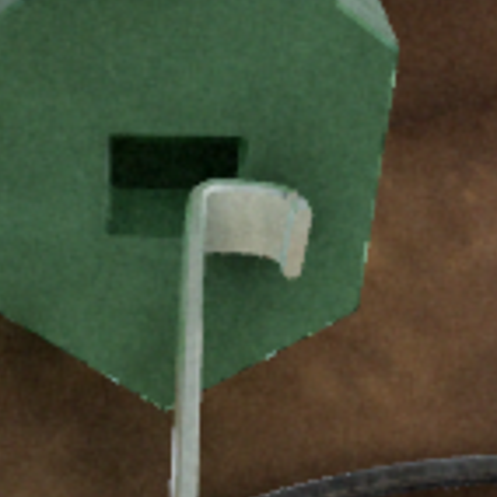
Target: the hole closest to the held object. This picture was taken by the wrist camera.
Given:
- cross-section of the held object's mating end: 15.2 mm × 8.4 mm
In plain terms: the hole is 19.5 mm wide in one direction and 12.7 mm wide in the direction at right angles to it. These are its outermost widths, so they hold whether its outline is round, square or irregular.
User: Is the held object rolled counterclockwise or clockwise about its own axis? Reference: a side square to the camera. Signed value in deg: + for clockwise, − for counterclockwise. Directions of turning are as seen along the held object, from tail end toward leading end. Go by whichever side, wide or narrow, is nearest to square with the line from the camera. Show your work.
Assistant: Across its leading end, its midline runs from (196, 209) to (292, 217)
Square to the camera, that would run from (196, 217) to (293, 210)
So it's rolled about 9° clockwise
Answer: 9

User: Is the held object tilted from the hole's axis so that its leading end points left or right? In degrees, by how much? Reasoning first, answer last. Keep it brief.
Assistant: Leading end at (244, 213)
30 mm back along its center line: (245, 357)
If it were straight, that would be at (253, 317)
The difference has a component of 8.5 px left
At about 9.12 px/mm, that's 8.5 / 9.12 = 0.9 mm
Its tail end leans asin(0.9 / 30) = 2° that way, so its leading end points right
Answer: 2° right

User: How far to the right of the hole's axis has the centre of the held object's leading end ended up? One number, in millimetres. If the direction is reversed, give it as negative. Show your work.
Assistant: Leading end at (244, 213), hole at (173, 187)
Gap along the axis ≈ 18.0 mm
Pushed straight in, it lands at (240, 163)
Its miss has a component of 67.3 px right
Scale that way ≈ 7.31 px/mm
Offset = 67.3 / 7.31 = 9.2 mm
Answer: 9.2

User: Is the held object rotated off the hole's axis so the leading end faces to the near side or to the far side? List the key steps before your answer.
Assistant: Leading end at (244, 213)
30 mm back along its center line: (245, 357)
If it were straight, that would be at (253, 317)
The difference has a component of 40.6 px to the far side
At about 9.09 px/mm, that's 40.6 / 9.09 = 4.5 mm
Its tail end leans asin(4.5 / 30) = 9° that way, so its leading end points to the near side
Answer: Near side

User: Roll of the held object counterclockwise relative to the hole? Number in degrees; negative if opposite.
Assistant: -3

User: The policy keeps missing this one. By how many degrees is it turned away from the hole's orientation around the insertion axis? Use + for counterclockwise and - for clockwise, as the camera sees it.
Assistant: -3°

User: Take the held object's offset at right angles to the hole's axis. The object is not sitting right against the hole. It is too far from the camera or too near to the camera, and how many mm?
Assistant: Too near to the camera, by 2.2 mm.

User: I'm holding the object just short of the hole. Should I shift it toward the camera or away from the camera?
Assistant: I should shift it away from the camera.

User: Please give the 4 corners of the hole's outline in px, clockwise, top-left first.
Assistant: (103, 134), (248, 136), (240, 238), (103, 235)

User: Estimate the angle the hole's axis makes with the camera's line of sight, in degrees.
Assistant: 18

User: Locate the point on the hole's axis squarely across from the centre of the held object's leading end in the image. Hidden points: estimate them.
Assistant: (172, 238)

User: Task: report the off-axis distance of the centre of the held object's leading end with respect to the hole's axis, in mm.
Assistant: 9.5
